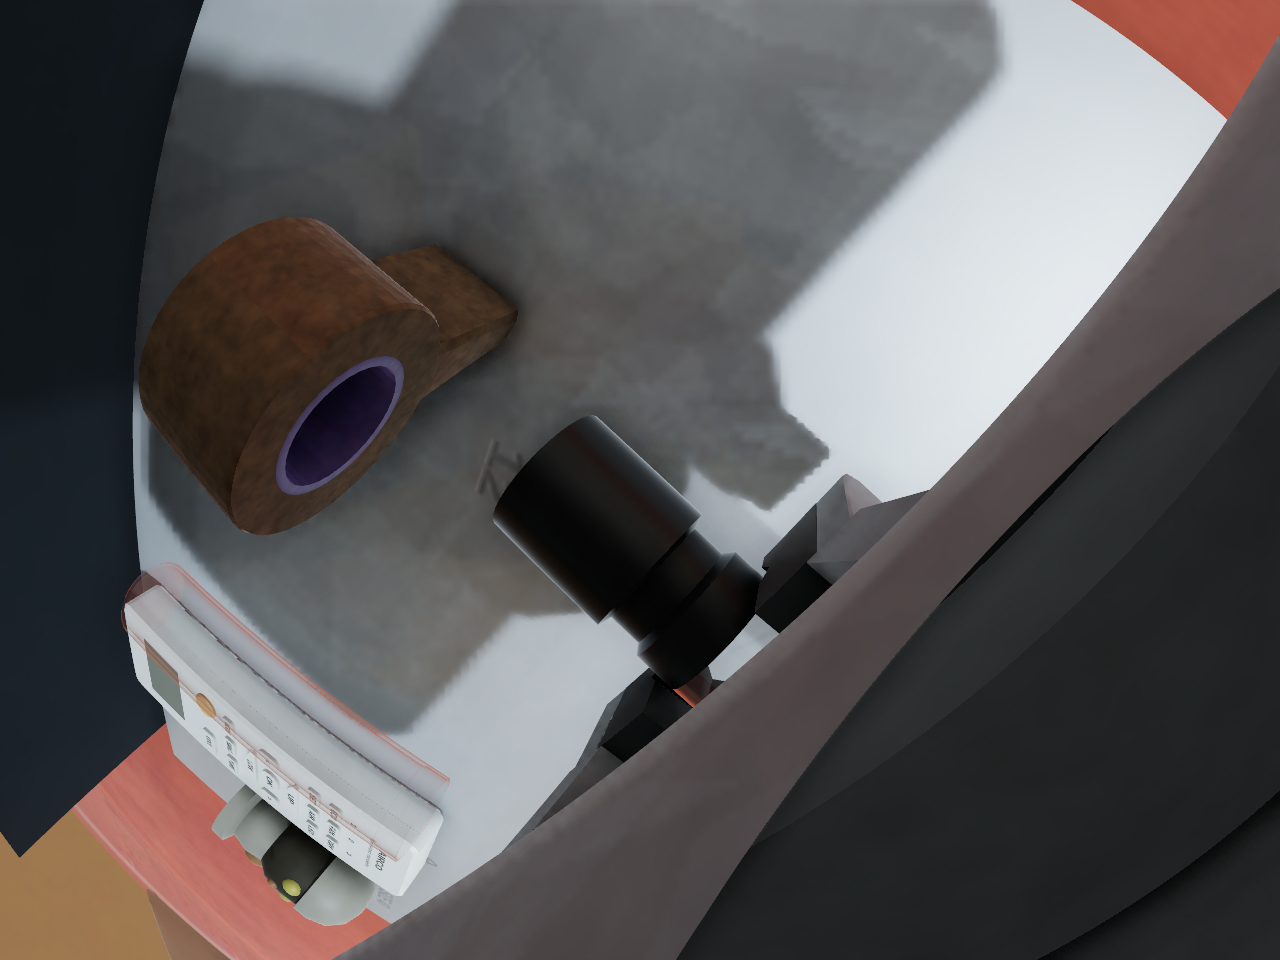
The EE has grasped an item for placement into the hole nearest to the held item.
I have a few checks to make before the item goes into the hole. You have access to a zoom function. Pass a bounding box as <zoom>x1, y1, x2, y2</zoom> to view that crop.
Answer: <zoom>20, 80, 740, 800</zoom>
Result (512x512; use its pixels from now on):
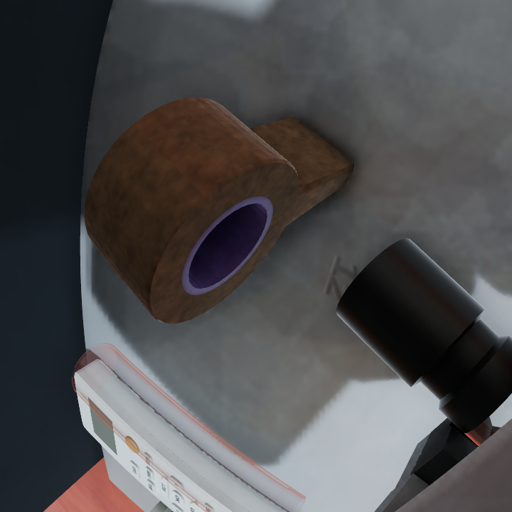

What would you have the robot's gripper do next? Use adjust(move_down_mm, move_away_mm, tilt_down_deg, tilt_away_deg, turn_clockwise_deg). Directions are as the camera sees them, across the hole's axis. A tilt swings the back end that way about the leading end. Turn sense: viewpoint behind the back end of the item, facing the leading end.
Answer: adjust(13.2, -2.6, -4, 6, 0)
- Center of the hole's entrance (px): [229, 247]
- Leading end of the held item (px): [374, 277]
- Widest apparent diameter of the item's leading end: 104 px
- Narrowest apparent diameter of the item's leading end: 25 px
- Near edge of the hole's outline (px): [208, 234]
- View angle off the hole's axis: 65.7 deg
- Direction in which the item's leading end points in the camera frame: [-0.73, -0.68, 0.12]

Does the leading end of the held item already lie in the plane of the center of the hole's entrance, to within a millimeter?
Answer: No
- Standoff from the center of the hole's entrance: 24 mm
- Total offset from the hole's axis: 14 mm
